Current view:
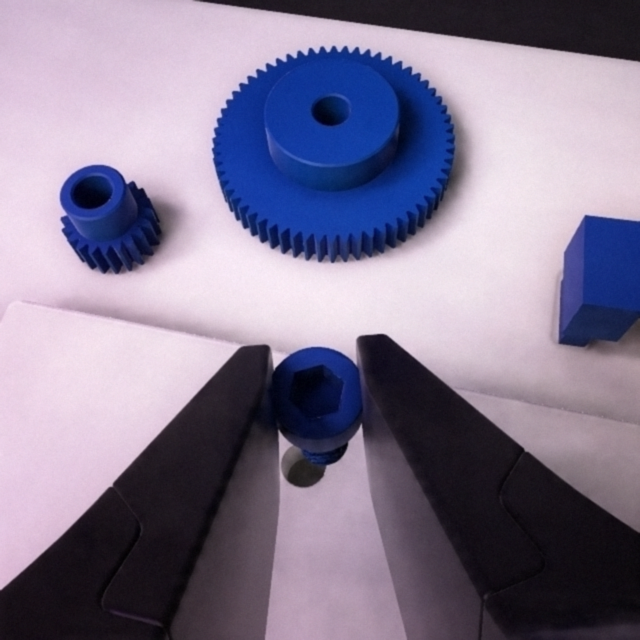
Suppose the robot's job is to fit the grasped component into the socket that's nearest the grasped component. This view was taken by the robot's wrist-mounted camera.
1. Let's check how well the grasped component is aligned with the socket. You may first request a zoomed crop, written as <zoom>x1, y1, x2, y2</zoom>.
<zoom>250, 390, 420, 560</zoom>
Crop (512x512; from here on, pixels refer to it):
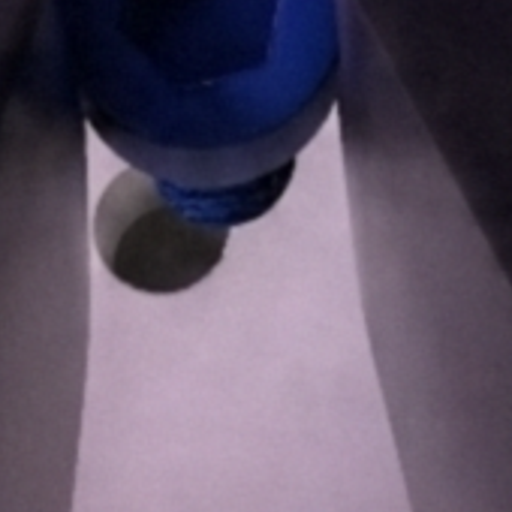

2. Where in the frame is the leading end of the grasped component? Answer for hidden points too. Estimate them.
(222, 154)

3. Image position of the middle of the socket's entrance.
(161, 224)

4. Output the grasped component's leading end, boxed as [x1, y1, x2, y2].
[149, 83, 295, 227]

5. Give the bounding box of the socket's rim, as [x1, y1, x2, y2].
[95, 159, 228, 292]

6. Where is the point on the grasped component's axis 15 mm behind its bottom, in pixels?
(212, 84)

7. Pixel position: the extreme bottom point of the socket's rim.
(161, 292)

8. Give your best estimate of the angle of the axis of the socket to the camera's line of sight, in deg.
12.8

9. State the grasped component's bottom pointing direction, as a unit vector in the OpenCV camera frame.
[0.04, 0.39, 0.92]

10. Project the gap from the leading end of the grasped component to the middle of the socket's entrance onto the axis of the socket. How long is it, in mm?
Unclear from nearly end-on: probably 21 to 36 mm. A look from the side would help.

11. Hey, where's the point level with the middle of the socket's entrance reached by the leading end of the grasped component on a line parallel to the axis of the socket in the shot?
(237, 253)

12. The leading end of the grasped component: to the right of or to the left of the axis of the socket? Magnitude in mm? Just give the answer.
5.0 mm right

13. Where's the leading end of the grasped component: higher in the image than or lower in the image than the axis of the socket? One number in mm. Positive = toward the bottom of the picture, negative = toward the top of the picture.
1.9
